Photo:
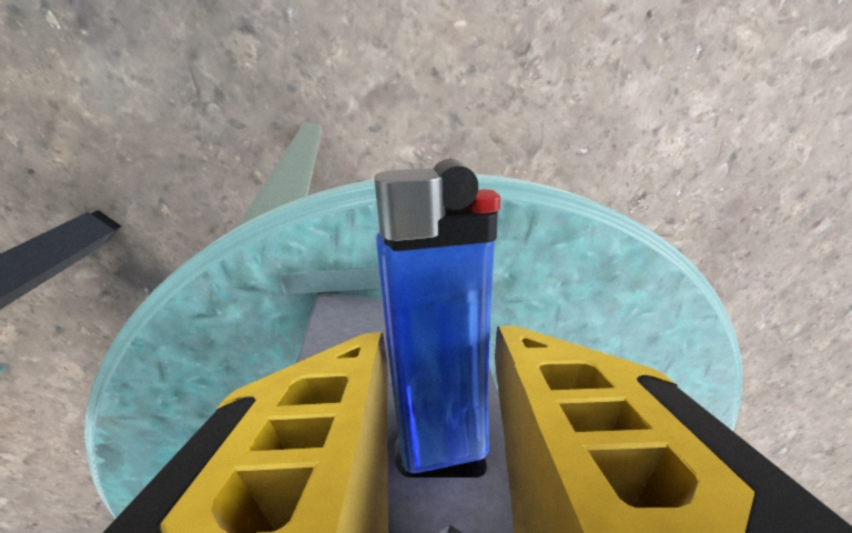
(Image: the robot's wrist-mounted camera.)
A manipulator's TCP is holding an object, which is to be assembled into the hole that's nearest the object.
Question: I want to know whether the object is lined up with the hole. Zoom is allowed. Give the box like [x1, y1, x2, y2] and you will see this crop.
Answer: [230, 33, 730, 533]
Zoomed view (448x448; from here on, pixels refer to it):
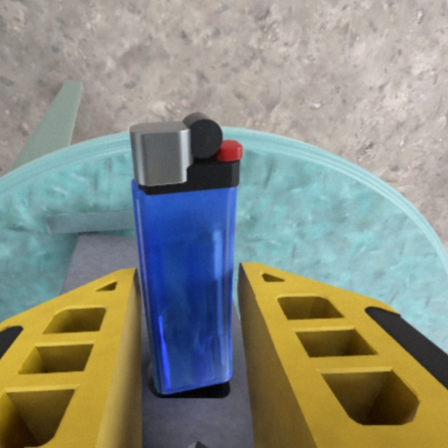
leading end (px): (192, 374)
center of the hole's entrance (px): (189, 379)
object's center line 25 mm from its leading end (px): (190, 315)
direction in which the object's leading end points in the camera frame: [0.04, 0.90, 0.44]
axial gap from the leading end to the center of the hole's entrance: 5.0 mm
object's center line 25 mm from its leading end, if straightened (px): (209, 316)
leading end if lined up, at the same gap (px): (192, 369)
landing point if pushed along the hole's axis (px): (189, 385)
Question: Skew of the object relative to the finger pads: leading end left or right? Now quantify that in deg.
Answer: 0 degrees
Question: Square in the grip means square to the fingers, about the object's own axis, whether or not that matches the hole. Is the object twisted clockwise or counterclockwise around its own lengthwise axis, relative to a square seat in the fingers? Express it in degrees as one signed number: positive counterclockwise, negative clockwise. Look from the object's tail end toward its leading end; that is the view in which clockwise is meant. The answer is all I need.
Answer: +8
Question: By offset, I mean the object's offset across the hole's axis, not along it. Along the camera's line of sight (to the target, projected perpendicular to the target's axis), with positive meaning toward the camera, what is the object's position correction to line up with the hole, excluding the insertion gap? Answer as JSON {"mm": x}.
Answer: {"mm": -1.8}
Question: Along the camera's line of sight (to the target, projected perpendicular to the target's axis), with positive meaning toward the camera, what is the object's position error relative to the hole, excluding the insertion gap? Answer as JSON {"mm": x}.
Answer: {"mm": 1.8}
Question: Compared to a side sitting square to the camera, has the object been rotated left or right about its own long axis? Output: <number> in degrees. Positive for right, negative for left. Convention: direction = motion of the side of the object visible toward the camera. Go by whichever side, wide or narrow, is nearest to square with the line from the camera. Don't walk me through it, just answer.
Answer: +10
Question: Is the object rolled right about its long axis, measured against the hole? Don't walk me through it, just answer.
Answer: yes
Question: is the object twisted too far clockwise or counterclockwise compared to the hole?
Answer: counterclockwise
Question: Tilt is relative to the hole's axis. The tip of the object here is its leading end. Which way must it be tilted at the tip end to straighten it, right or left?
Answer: left
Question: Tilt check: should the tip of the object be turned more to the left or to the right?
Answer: left
